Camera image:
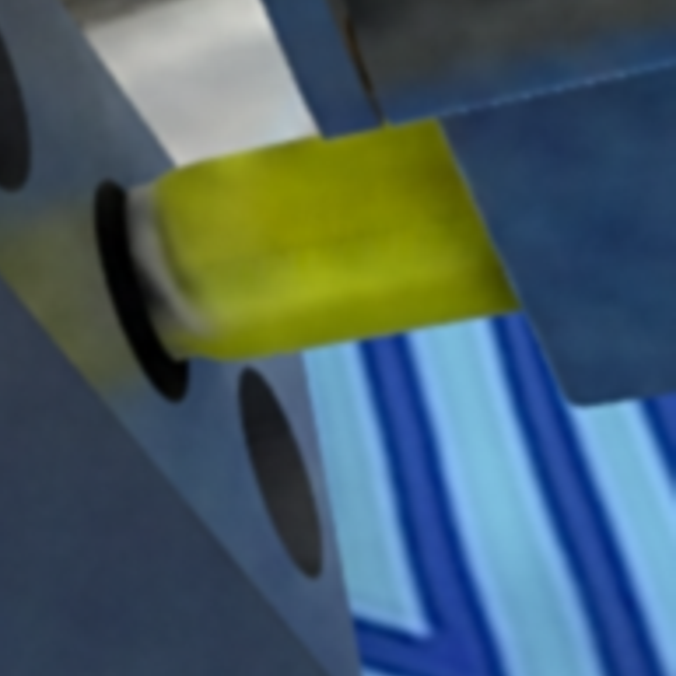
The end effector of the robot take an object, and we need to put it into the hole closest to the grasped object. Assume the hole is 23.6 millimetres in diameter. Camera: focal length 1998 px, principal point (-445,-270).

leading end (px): (155,272)
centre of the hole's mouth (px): (142,289)
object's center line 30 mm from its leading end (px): (444,214)
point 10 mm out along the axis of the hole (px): (233,265)
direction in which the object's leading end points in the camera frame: [-0.86, 0.31, 0.41]
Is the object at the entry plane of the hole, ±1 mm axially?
yes
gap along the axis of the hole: 1 mm
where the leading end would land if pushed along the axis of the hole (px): (148,274)
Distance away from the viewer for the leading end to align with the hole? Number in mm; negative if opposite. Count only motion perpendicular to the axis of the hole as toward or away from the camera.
-4
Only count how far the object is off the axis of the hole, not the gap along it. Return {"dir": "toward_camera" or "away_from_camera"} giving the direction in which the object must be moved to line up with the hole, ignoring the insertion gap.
{"dir": "toward_camera"}
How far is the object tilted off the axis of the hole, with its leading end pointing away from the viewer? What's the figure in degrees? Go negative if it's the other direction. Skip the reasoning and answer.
-3.0
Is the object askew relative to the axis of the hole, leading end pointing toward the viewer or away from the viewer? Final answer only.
toward
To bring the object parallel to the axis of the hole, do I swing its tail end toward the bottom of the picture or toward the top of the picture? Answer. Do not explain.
up
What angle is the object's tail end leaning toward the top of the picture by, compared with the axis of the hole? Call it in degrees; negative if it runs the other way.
-3.1
